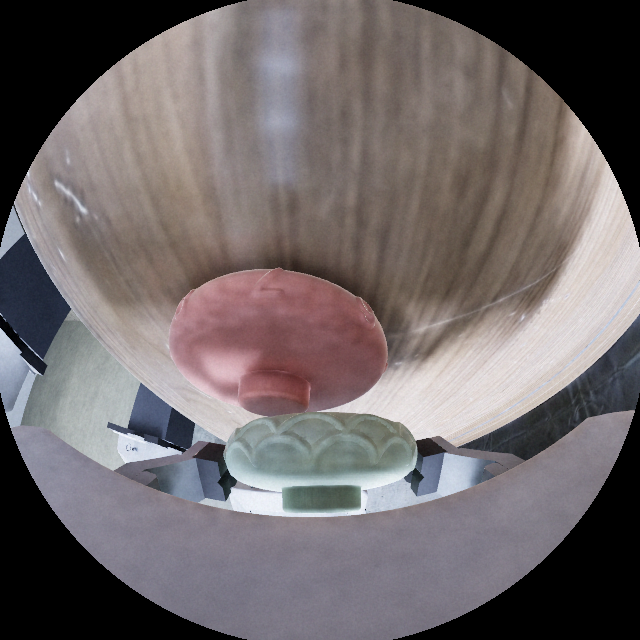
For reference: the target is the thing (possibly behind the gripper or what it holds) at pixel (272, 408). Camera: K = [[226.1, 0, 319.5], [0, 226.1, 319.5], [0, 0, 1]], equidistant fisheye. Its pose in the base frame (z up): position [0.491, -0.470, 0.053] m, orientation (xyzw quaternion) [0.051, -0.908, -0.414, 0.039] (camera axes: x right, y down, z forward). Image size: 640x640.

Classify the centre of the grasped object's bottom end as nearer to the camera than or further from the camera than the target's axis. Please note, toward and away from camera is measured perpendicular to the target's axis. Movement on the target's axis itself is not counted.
further

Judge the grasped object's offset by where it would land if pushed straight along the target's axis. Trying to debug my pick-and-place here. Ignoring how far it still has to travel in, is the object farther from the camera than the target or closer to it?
Farther

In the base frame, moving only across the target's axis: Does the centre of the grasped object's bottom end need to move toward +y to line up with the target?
no

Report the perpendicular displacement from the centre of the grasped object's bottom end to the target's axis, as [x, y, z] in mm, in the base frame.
[17.5, -7.2, 0.0]

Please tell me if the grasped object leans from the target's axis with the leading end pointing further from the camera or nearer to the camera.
further

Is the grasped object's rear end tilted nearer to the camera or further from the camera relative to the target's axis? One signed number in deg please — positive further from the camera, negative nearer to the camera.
-8

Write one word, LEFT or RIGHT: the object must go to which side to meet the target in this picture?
LEFT

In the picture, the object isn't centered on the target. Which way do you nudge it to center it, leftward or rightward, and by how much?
Leftward, 17.3 mm

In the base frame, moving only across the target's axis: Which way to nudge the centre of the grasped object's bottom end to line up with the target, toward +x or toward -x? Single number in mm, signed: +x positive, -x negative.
17.5

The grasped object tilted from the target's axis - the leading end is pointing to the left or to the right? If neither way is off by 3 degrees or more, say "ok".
ok

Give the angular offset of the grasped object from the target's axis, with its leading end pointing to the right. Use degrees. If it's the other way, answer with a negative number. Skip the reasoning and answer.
1

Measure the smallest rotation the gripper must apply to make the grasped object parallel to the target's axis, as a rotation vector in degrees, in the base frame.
[-8, -2, 0]

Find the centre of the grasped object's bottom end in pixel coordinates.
(320, 443)

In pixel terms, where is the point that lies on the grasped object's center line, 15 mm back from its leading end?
(321, 481)

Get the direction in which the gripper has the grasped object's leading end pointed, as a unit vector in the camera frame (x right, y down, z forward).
[-0.02, -0.66, 0.76]

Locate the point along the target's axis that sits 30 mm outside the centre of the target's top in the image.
(269, 492)

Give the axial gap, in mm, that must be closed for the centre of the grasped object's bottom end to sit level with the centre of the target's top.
11.1 mm

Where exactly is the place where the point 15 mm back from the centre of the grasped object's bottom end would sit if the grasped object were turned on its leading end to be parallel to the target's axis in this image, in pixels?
(321, 482)

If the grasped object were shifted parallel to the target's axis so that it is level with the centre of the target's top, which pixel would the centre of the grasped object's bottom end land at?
(319, 415)

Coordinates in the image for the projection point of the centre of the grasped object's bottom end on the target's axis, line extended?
(271, 438)
